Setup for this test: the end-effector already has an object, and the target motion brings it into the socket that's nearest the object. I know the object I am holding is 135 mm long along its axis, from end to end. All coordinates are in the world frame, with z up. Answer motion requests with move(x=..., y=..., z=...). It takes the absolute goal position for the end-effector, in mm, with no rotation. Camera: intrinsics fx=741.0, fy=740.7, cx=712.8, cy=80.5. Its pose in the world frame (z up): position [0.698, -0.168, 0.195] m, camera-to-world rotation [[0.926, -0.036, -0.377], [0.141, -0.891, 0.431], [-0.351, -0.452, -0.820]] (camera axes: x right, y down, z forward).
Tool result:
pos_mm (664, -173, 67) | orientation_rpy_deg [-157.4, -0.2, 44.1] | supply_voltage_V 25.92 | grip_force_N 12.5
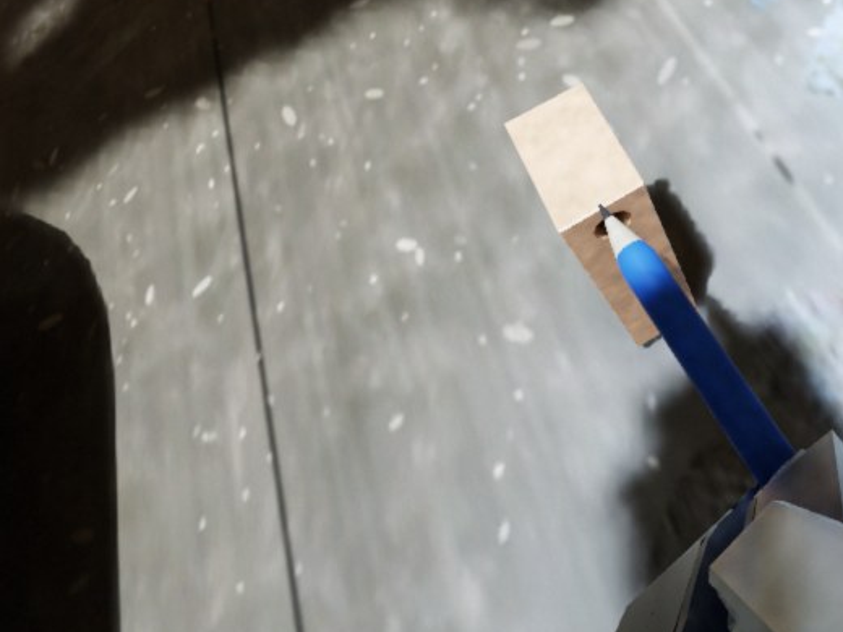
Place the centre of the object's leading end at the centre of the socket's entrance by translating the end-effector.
move(x=662, y=-174, z=58)
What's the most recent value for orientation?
[-157.4, -0.2, 44.1]
